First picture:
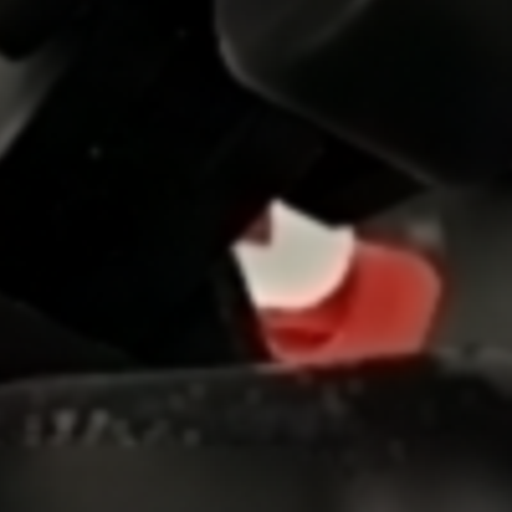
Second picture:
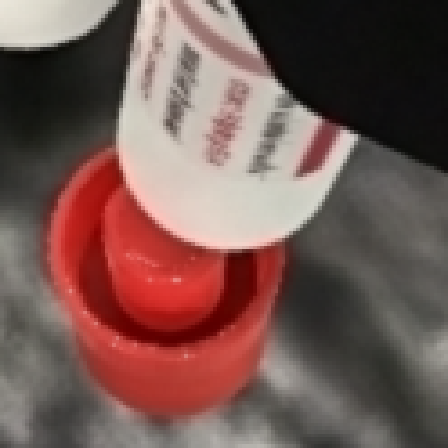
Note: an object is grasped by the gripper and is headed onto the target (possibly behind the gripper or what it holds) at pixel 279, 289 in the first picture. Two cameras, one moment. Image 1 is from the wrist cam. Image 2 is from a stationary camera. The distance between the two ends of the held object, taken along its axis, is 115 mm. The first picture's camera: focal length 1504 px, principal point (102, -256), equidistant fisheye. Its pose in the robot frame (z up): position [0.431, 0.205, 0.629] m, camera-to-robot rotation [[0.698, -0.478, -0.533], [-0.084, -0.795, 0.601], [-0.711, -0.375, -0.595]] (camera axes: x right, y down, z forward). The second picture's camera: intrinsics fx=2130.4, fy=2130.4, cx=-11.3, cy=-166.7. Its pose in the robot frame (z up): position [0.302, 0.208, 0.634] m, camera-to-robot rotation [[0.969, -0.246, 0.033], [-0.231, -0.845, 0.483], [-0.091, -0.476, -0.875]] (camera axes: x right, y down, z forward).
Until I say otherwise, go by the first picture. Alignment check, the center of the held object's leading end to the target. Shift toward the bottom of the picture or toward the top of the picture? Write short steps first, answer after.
Leading end at (299, 244), target at (279, 289)
Gap along the axis ≈ 2.4 mm
Pushed straight on, it lands at (310, 247)
Its miss has a component of 47.9 px toward the top of the picture
Scale that way ≈ 7.53 px/mm
Offset = 47.9 / 7.53 = 6.4 mm
Final answer: down
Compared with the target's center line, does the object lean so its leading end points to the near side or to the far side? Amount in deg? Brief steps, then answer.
If it were straight, the object would be seen about 40° from end-on
It's seen about 33° from end-on
Its rear end leans 40 - 33 = 7° to the near side, so its leading end points to the far side
Final answer: far side, 7°
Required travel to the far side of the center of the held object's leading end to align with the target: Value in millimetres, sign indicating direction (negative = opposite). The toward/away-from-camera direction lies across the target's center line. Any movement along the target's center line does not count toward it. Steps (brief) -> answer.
The first picture: leading end at (299, 244), target at (279, 289)
The second picture: leading end at (225, 145), target at (164, 224)
Let g be the gap along the axis, d the offset away from the first picture's camera, and s the offset downward in the first picture
s ≈ -6.4 mm
In the first picture it looks -1.4 mm out along the axis: 0.64 g + 0.77 d + 0.02 s = -1.4
In the second picture it looks 5.0 mm across the axis (right is positive): -0.97 d - 0.24 s = 5.0
Solving: g = 2.3 mm, d = -3.6 mm
Final answer: 3.6
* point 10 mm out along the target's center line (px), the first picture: (229, 280)
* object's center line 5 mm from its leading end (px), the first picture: (277, 240)
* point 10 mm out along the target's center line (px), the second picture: (162, 181)
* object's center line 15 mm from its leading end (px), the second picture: (248, 82)
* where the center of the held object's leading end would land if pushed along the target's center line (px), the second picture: (225, 156)
